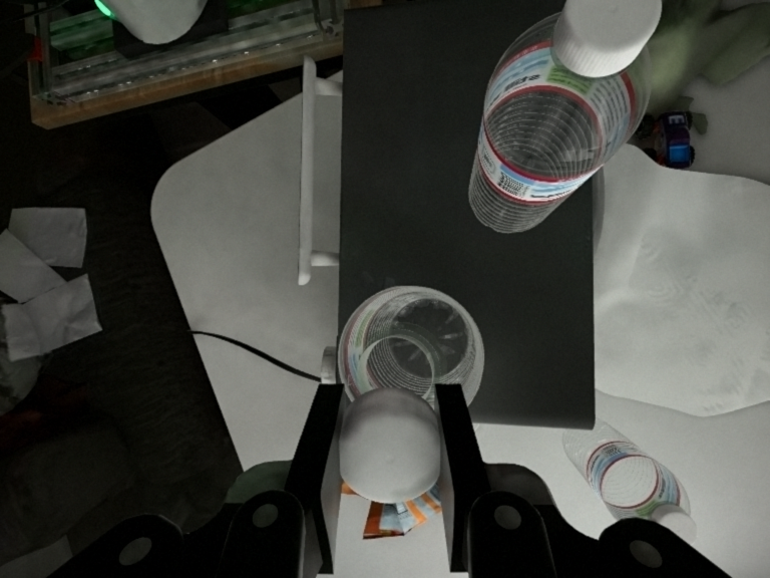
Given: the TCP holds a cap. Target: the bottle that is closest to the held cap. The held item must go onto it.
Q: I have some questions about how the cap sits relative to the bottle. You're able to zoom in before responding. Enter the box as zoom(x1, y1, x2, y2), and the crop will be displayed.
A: zoom(250, 260, 540, 550)
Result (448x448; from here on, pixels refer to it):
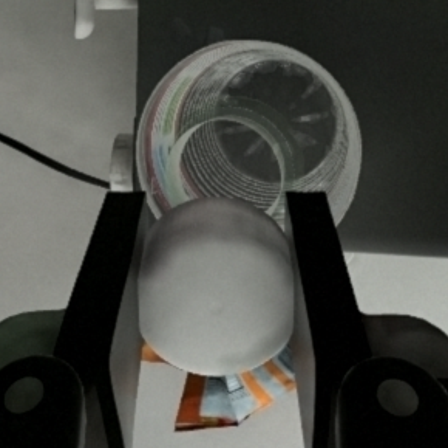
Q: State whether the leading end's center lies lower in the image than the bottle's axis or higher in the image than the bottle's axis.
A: Lower
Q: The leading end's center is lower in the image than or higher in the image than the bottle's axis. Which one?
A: Lower
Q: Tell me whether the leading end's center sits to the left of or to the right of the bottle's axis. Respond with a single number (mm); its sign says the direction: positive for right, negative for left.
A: 1.2
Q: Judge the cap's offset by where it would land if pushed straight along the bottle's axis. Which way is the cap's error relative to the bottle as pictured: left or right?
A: Right
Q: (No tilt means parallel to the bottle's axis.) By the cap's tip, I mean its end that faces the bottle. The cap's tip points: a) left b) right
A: a
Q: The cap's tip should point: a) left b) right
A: b
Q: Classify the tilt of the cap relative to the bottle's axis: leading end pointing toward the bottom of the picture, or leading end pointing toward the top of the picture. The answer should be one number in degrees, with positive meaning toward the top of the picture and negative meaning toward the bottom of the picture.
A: 17
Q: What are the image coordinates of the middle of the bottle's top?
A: [229, 171]
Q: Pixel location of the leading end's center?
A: [216, 266]
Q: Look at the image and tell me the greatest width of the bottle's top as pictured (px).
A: 131 px
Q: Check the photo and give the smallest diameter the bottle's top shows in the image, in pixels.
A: 123 px
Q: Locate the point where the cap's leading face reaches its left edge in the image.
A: [139, 269]
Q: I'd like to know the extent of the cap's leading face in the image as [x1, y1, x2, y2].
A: [139, 196, 293, 333]
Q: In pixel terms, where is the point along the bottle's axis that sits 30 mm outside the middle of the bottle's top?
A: [204, 199]
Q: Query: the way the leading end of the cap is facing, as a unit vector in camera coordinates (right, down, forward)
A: [0.02, -0.24, 0.97]
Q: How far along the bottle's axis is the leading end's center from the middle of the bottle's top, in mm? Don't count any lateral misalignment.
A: Can't tell exactly from nearly end-on: roughly 15 to 29 mm. A look from the side would settle it.
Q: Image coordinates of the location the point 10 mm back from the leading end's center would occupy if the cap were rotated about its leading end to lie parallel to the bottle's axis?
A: [205, 286]
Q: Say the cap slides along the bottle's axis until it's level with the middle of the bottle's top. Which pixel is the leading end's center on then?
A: [234, 229]
